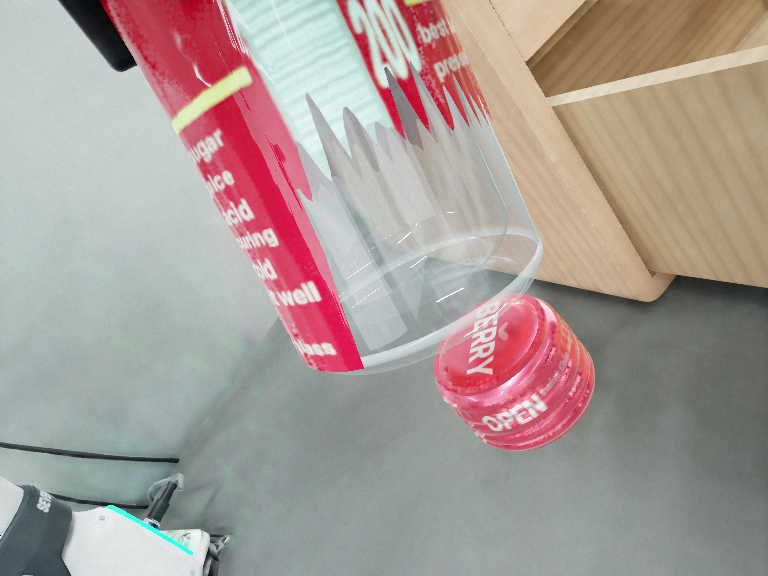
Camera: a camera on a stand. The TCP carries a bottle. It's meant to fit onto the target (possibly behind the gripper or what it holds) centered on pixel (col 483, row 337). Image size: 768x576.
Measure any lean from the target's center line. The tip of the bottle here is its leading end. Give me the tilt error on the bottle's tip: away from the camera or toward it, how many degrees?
Toward the camera, 7°

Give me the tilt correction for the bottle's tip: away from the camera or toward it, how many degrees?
Away from the camera, 7°

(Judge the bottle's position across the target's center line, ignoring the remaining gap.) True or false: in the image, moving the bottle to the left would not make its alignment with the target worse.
False

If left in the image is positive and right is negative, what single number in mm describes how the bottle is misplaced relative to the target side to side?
+5.1 mm

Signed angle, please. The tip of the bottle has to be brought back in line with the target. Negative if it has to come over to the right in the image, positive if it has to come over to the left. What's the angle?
-14°

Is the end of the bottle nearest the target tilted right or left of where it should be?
left

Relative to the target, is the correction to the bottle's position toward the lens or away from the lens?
Toward the lens
